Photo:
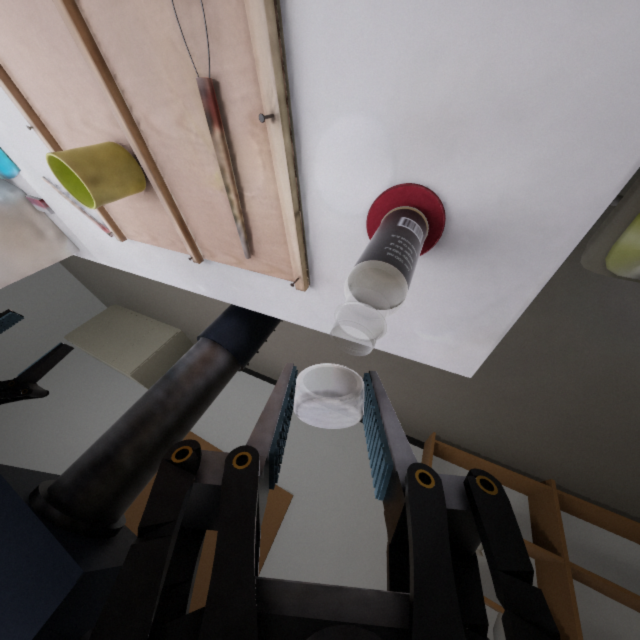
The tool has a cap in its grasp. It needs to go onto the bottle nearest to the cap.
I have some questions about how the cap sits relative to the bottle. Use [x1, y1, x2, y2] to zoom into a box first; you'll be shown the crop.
[260, 270, 420, 430]
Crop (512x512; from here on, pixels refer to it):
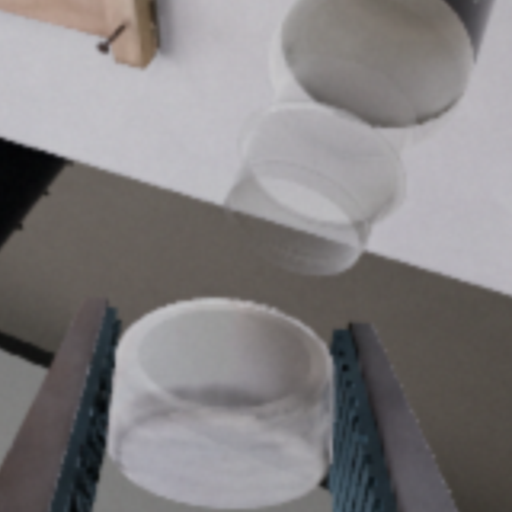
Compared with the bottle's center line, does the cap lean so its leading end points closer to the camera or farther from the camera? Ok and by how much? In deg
Farther, 11°
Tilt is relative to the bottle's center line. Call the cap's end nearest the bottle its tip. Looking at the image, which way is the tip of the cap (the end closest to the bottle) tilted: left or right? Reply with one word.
left
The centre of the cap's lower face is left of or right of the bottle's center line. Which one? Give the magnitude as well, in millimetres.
Left, 0.5 mm
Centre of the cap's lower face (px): (223, 362)
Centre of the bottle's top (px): (294, 219)
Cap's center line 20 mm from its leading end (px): (217, 461)
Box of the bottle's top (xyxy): [227, 165, 367, 267]
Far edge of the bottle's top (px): (276, 256)
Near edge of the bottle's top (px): (315, 175)
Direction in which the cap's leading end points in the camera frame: [0.09, -0.66, 0.75]
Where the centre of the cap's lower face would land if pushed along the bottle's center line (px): (290, 222)
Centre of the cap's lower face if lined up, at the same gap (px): (227, 360)
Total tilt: 22°
